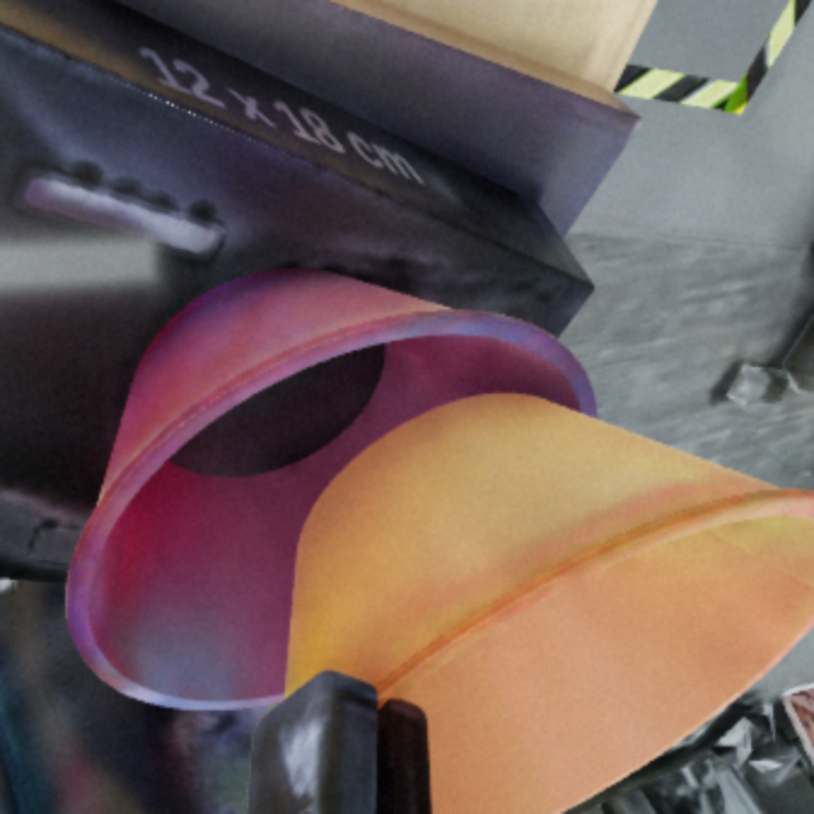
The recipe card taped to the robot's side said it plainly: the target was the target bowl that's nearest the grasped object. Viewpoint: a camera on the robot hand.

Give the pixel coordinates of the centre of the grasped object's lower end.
(432, 500)

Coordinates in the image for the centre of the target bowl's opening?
(352, 546)

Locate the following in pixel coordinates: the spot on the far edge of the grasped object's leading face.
(462, 562)

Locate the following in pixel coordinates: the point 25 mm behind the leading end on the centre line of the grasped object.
(489, 591)

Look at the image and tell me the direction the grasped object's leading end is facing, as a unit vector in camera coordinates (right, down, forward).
[-0.42, -0.75, 0.51]

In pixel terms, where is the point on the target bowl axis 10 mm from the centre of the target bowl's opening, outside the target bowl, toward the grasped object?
(371, 581)

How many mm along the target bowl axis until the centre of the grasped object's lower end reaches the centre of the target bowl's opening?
1.1 mm

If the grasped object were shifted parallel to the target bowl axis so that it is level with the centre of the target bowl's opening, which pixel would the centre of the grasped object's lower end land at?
(430, 496)

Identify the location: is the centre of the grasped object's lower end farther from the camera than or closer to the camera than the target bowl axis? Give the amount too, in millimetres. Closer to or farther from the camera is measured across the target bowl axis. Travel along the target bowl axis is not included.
1.1 mm closer

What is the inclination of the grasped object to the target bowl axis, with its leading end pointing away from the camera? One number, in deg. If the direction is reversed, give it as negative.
-1

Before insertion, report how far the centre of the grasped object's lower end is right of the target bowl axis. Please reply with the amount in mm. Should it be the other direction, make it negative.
19.7
